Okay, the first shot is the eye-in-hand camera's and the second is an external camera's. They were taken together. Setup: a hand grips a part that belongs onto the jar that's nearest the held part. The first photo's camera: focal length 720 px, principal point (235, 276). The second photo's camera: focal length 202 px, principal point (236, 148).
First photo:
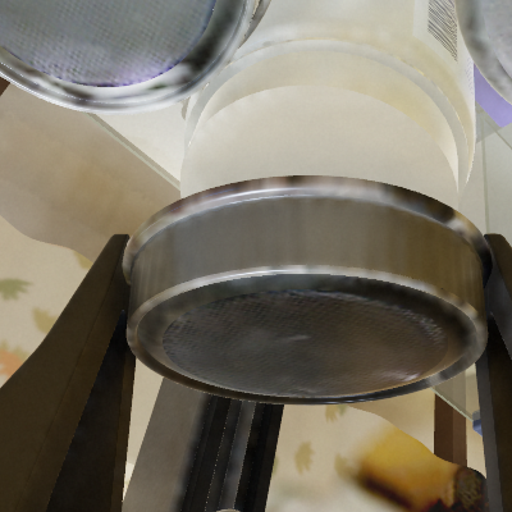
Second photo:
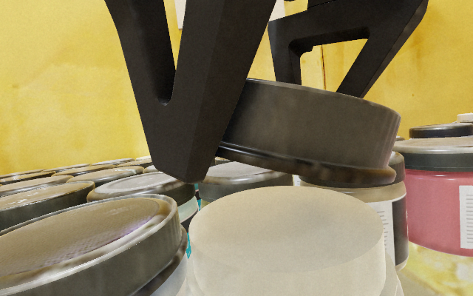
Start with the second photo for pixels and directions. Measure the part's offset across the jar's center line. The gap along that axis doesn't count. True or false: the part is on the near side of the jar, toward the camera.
False
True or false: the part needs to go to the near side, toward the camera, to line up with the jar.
True
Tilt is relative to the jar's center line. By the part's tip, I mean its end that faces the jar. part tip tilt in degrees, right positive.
-18
